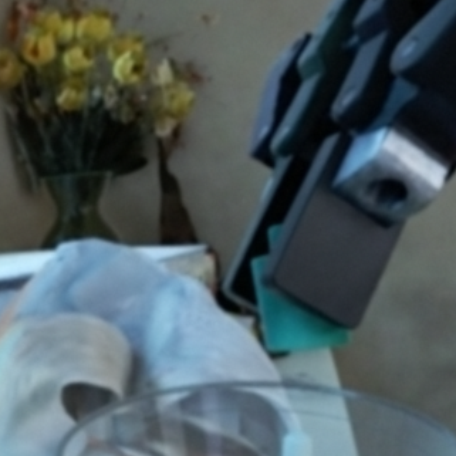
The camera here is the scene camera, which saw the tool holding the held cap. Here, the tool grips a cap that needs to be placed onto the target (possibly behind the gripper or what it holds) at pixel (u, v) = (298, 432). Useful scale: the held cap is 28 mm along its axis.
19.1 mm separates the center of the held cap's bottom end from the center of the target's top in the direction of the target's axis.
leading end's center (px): (308, 347)
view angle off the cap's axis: 87 degrees
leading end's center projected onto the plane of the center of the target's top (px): (305, 428)
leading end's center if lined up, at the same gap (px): (301, 350)
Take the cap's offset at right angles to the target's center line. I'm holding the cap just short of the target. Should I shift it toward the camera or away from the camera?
I should shift it toward the camera.
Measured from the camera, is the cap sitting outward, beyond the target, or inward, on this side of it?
Outward
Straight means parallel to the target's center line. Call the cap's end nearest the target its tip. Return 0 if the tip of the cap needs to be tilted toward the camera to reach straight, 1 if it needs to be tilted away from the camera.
1
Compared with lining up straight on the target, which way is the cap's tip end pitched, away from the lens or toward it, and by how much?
Toward the lens, 10°
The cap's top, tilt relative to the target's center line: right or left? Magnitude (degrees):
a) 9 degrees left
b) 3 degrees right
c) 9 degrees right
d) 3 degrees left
a
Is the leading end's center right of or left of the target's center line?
right
